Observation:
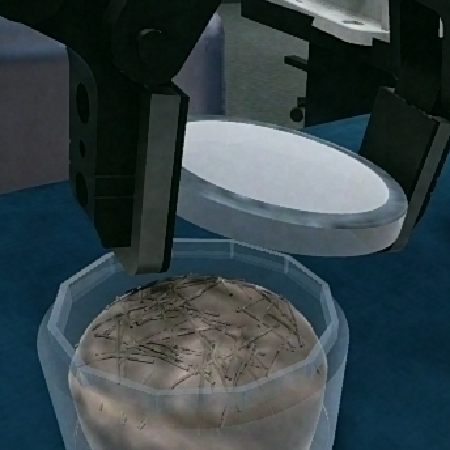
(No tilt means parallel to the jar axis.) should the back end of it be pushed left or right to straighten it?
left

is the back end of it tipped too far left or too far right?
right

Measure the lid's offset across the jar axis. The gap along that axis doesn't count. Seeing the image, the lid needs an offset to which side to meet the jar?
The left

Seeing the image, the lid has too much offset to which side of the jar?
The right

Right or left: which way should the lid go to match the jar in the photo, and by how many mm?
Left, 16 mm

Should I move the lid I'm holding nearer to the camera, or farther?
I should move it nearer.

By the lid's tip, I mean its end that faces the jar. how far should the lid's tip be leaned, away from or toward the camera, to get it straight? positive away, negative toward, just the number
+2.5°

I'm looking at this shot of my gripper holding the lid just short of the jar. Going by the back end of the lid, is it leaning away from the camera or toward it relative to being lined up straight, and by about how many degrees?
Away from the camera, 2.5°
